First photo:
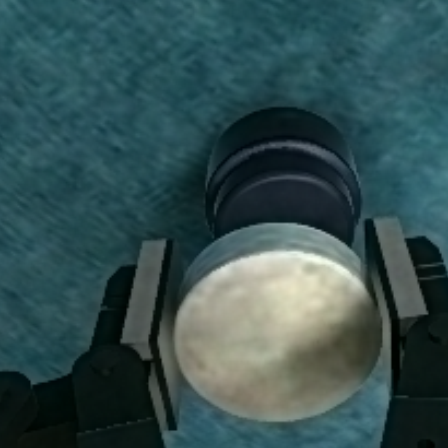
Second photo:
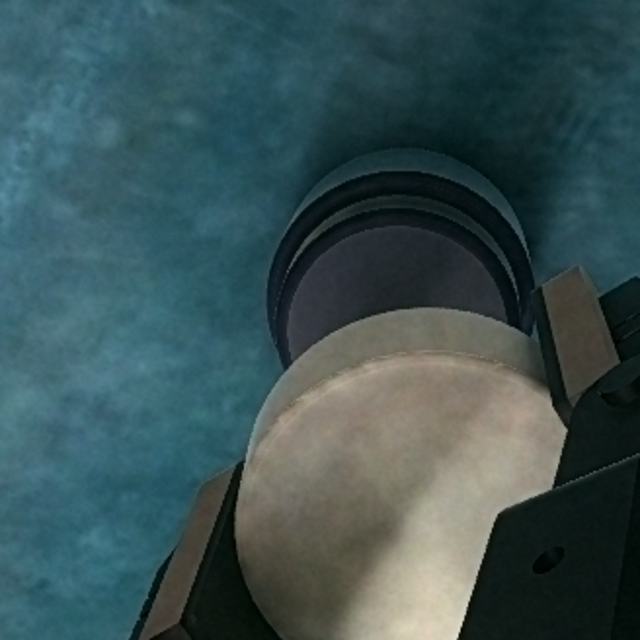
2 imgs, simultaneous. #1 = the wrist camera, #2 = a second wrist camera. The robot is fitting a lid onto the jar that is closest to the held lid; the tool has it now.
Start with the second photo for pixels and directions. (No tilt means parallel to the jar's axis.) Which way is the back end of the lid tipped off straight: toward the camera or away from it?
The back end is tipped away from the camera.
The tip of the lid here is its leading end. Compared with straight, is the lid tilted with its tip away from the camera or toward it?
It's tilted with its tip toward the camera.
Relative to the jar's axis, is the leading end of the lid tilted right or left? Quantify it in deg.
Left, 2 degrees
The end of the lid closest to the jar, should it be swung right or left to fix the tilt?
It should be swung right.
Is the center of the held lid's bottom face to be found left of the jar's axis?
No
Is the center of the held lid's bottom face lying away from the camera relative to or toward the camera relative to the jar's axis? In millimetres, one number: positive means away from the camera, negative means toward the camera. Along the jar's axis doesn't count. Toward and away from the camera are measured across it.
+3.5
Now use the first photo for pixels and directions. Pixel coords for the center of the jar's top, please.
(284, 235)
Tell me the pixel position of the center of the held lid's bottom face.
(276, 308)
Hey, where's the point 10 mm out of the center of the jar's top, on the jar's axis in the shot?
(285, 258)
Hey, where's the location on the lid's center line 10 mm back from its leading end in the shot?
(277, 336)
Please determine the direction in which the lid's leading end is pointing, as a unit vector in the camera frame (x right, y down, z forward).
[0.04, -0.27, 0.96]
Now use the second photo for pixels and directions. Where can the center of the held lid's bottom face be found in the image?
(426, 471)
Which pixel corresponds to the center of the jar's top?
(397, 332)
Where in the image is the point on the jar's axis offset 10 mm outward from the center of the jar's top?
(394, 357)
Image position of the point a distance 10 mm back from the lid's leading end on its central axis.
(428, 519)
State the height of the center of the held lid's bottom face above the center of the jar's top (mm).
35.8 mm
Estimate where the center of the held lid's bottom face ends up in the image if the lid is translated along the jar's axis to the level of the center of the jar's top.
(431, 359)
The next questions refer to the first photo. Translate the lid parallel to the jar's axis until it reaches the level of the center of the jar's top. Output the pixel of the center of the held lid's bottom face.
(274, 216)
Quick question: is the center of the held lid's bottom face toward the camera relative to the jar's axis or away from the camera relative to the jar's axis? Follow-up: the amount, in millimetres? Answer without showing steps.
Toward, 5.6 mm
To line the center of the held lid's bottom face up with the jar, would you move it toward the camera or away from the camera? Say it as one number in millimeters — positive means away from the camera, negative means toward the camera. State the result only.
+5.6
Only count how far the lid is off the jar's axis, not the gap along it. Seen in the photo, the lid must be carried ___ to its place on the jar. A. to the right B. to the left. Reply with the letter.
A
